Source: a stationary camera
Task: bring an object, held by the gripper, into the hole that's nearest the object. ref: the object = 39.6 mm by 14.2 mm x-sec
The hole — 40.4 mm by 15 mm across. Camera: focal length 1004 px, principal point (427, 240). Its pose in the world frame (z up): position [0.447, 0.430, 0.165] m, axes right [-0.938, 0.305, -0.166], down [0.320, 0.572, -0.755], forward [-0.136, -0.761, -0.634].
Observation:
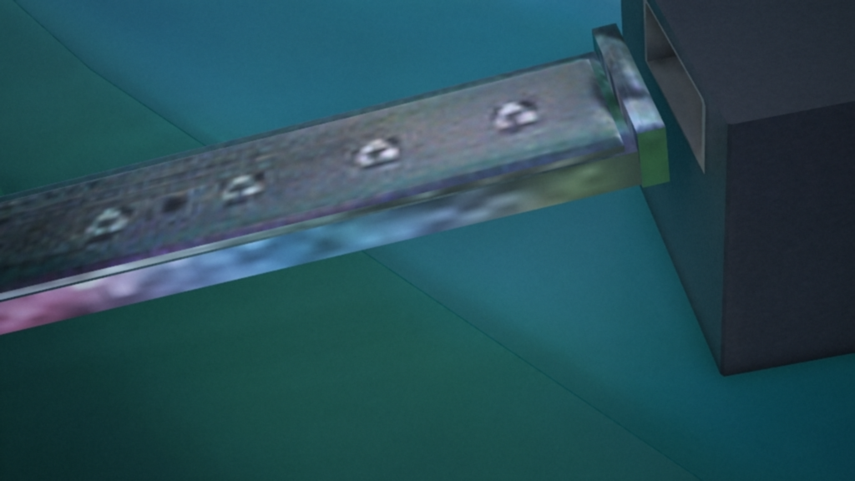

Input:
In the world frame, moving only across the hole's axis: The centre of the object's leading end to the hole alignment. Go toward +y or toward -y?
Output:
+y
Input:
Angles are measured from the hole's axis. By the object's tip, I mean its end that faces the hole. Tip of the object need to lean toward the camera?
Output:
No
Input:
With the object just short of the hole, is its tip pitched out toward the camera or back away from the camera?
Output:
Out toward the camera
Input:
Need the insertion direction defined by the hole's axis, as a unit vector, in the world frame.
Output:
[-0.98, 0.22, 0.00]
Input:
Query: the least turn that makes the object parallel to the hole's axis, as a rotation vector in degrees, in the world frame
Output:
[-1, -3, 0]
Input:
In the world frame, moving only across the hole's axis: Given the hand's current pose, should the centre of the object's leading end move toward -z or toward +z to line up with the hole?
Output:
+z
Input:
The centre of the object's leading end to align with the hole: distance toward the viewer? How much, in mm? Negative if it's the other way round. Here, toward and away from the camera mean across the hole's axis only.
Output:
+3.7
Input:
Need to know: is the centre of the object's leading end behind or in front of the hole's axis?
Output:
behind
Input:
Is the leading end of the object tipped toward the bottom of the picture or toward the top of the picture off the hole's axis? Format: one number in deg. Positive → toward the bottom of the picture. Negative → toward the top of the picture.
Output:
-3
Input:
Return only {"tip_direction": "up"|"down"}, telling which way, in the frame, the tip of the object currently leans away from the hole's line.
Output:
{"tip_direction": "up"}
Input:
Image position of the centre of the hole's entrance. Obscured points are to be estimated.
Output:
(672, 79)
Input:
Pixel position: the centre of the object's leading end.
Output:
(641, 96)
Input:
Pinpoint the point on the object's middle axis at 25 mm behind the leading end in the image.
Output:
(523, 125)
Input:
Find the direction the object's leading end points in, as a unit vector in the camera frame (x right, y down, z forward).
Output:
[0.97, -0.23, -0.08]
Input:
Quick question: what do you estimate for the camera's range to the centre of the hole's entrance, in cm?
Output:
21.2 cm
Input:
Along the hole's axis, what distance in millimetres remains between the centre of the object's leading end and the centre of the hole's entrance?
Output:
5.9 mm
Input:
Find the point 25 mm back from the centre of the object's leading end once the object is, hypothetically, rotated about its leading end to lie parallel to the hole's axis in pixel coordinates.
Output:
(522, 119)
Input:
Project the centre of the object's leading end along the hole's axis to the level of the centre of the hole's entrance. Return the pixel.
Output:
(669, 91)
